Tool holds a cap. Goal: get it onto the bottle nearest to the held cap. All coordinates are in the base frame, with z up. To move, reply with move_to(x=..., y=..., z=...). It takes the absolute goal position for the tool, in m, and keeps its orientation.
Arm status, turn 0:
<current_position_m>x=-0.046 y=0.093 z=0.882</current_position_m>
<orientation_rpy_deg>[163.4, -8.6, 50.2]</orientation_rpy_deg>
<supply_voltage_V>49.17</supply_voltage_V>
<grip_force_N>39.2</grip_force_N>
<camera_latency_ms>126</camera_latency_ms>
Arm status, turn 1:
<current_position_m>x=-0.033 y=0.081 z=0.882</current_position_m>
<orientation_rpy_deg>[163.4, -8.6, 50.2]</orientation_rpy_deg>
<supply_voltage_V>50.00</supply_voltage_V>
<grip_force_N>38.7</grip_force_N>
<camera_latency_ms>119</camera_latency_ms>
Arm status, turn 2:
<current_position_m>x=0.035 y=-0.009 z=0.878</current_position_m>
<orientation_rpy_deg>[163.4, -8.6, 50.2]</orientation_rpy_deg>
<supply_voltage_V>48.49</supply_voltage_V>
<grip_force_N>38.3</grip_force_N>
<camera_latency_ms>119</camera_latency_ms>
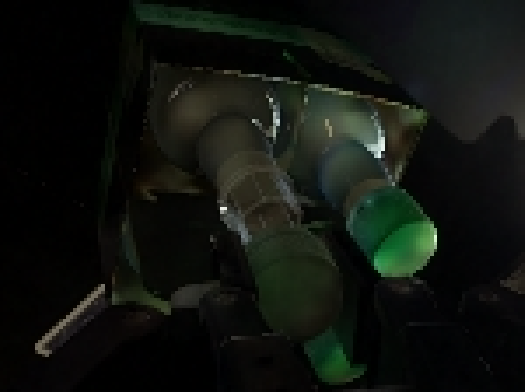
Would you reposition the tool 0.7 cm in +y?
move_to(x=0.035, y=-0.002, z=0.878)
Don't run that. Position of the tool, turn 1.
x=-0.033 y=0.081 z=0.882
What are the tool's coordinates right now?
x=0.035 y=-0.009 z=0.878
